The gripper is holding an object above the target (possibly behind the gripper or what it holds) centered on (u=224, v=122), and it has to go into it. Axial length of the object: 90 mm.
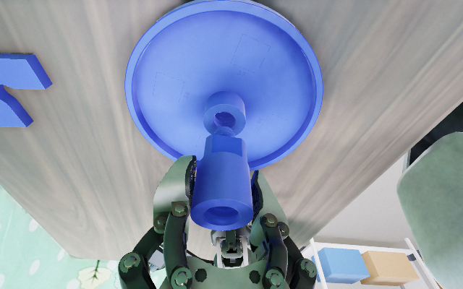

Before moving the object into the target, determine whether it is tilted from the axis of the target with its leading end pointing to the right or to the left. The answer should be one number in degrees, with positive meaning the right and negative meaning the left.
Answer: 0

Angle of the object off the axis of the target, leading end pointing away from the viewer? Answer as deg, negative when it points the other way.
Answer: 1

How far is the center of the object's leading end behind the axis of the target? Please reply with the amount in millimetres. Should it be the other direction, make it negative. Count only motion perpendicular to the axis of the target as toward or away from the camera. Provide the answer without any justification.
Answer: 5.5

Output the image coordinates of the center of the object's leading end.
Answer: (224, 132)

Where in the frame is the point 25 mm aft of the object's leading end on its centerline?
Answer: (223, 149)

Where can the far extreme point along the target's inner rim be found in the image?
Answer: (223, 132)

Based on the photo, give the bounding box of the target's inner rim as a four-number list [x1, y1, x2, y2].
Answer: [211, 112, 236, 132]

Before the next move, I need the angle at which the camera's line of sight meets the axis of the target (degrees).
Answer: 37

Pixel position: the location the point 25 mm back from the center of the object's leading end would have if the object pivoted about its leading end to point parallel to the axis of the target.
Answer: (223, 149)

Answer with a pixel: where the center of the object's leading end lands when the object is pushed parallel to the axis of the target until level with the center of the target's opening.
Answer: (224, 126)
